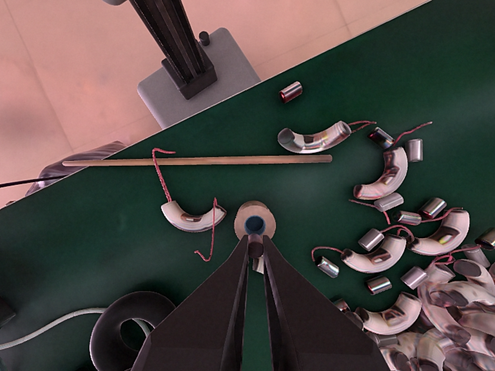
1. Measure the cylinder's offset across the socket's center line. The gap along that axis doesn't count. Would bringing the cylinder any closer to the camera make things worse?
No
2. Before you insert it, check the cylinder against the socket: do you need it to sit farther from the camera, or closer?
Closer
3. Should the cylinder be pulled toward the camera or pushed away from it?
pulled
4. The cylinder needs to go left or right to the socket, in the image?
Right
